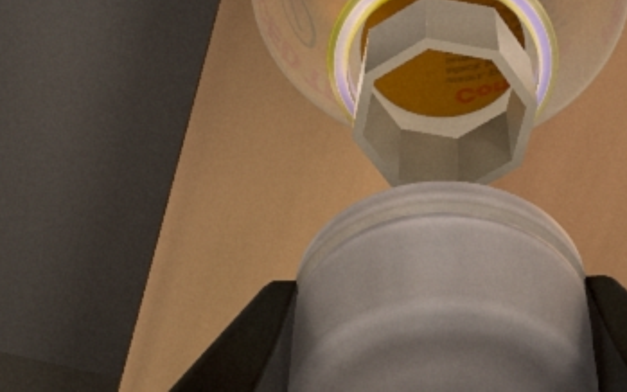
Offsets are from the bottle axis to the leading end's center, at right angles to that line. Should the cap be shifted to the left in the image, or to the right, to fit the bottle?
It should be shifted to the right.
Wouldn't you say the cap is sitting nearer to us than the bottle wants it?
No
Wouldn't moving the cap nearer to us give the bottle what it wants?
Yes
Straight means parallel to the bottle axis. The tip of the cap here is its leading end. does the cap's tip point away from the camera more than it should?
no
